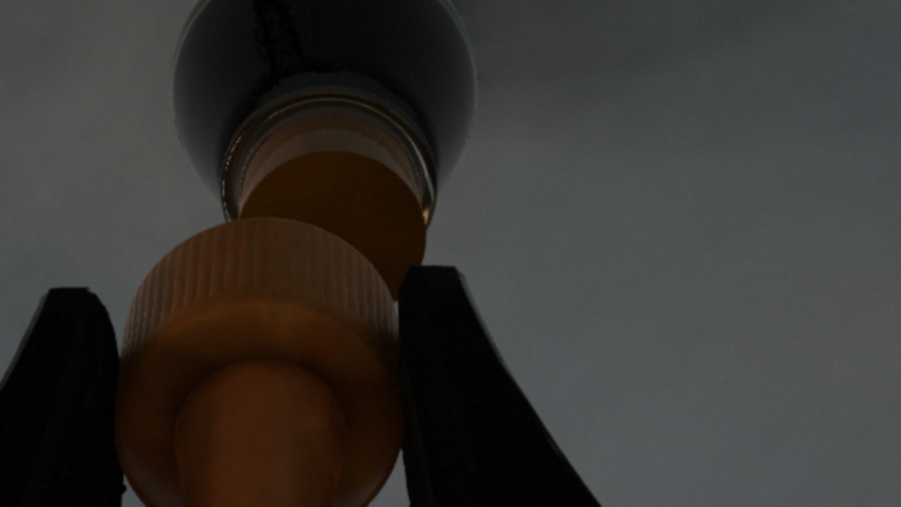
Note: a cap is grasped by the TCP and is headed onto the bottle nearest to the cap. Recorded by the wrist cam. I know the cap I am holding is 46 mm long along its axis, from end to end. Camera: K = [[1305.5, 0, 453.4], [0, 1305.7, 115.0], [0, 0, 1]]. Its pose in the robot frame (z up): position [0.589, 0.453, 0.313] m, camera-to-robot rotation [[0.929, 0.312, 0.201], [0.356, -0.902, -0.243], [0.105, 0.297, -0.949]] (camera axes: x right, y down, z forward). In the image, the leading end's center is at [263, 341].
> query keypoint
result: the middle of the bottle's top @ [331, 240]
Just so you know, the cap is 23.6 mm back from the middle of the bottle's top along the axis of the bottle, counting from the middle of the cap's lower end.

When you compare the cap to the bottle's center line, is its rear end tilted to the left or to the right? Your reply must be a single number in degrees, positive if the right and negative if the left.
1
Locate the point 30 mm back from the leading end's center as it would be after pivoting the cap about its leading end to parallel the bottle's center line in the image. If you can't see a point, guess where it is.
[253, 488]
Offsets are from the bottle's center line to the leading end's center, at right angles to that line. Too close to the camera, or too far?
Too far.
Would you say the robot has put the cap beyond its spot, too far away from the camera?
Yes
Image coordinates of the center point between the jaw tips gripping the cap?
[261, 338]
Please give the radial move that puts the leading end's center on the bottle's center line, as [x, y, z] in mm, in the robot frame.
[6.9, 5.2, 0.0]
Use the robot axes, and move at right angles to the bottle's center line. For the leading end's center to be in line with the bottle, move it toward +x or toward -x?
+x
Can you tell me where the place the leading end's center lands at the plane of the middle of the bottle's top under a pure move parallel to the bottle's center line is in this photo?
[269, 259]
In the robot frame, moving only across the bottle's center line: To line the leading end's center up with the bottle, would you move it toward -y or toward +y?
+y
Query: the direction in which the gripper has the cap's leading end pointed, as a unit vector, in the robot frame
[-0.02, 0.00, -1.00]
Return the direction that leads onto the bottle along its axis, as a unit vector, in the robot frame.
[0.00, 0.00, -1.00]
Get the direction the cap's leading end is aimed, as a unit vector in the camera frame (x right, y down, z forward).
[-0.12, -0.30, 0.95]
